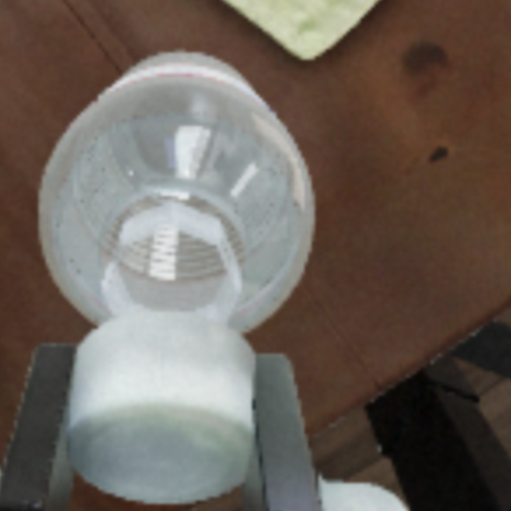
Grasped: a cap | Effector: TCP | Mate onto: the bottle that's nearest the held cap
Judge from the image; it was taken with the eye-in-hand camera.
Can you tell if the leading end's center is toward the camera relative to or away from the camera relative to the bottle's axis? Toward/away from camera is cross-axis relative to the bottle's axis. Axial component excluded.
away

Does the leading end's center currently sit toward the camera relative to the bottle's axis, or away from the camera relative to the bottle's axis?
away

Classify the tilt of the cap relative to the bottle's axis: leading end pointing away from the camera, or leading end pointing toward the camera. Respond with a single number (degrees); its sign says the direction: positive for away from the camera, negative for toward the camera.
-25

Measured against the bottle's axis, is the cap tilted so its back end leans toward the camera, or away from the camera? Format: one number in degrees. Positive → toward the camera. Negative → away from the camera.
-25

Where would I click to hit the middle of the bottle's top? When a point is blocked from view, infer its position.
(170, 287)

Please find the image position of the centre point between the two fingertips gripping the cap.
(165, 392)

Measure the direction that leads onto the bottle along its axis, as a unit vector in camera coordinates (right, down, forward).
[0.00, -0.31, 0.95]

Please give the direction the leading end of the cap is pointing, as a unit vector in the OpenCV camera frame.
[0.01, -0.68, 0.73]

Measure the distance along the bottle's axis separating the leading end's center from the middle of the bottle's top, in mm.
14.2 mm

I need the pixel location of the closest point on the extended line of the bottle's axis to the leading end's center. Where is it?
(168, 318)

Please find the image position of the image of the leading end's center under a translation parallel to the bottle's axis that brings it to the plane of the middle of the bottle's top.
(168, 337)
